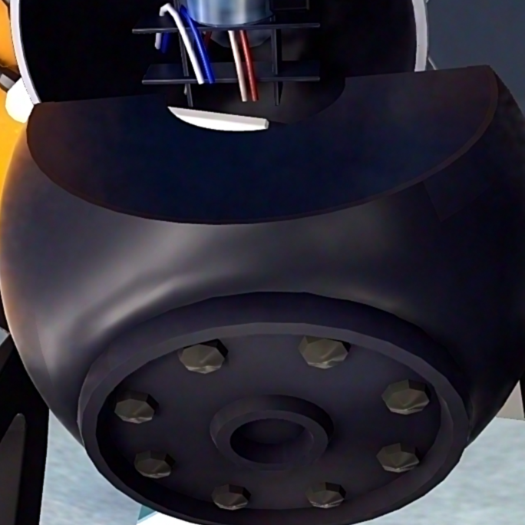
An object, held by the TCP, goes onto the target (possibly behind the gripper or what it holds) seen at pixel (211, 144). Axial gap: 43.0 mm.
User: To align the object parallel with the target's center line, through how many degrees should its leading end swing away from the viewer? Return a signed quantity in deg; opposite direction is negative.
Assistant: -2
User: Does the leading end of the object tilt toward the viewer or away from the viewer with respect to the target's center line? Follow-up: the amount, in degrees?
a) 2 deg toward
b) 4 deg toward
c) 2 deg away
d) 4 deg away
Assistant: c
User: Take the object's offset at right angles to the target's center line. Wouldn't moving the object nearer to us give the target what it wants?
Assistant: No
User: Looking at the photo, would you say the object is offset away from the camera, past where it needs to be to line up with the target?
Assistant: No
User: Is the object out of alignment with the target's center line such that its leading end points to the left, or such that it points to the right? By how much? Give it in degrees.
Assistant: 6 deg left
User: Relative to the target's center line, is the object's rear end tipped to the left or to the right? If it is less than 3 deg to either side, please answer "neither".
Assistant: right
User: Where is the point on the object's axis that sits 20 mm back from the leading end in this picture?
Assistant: (269, 318)
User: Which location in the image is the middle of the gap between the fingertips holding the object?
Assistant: (271, 336)
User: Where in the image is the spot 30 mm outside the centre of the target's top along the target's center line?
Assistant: (190, 213)
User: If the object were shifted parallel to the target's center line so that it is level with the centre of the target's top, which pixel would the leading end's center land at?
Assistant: (284, 139)
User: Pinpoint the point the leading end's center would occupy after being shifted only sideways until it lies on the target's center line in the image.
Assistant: (178, 250)
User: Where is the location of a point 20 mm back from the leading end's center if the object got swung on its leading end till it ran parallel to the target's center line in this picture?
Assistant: (258, 318)
